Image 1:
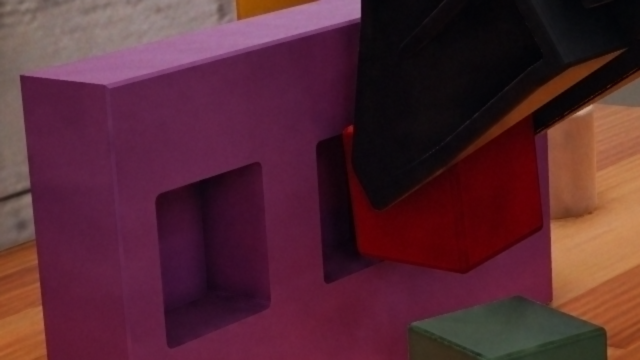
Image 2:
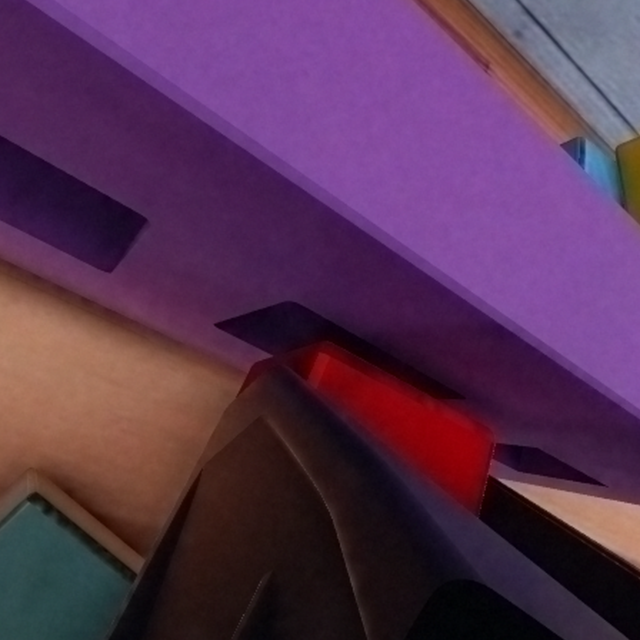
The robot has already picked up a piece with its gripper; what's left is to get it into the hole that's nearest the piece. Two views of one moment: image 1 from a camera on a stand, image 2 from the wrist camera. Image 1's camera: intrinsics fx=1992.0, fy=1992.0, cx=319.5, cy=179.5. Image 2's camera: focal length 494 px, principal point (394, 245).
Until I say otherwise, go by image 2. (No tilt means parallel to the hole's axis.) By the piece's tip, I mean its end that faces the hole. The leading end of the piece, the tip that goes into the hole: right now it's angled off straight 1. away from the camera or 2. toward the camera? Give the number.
1

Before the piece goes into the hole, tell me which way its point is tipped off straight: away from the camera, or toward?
Away

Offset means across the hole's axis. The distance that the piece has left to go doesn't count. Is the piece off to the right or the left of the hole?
It's off to the right.

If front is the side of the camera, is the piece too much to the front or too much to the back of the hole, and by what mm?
Too much to the front, 2 mm.
